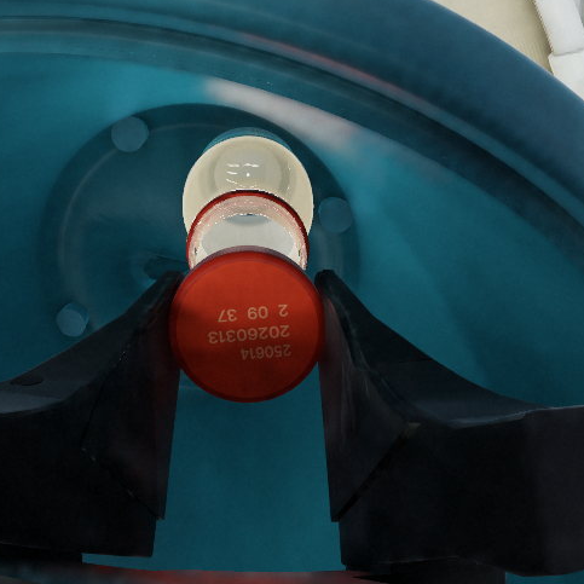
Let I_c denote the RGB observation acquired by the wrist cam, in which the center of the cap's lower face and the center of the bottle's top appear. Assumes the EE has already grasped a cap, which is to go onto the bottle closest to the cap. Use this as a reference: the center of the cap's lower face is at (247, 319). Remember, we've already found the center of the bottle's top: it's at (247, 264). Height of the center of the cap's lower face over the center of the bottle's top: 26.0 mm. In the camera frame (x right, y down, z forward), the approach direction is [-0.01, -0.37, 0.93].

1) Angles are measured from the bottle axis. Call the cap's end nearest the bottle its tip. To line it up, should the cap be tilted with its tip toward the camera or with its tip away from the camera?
Tilt it 12° with its tip toward the camera.
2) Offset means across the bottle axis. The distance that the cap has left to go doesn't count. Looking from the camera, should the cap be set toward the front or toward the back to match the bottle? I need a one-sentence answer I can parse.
It should be set toward the front.
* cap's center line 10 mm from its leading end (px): (247, 329)
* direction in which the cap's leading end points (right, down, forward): [-0.02, -0.17, 0.99]
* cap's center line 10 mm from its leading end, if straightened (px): (247, 337)
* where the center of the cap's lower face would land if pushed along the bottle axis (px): (247, 282)
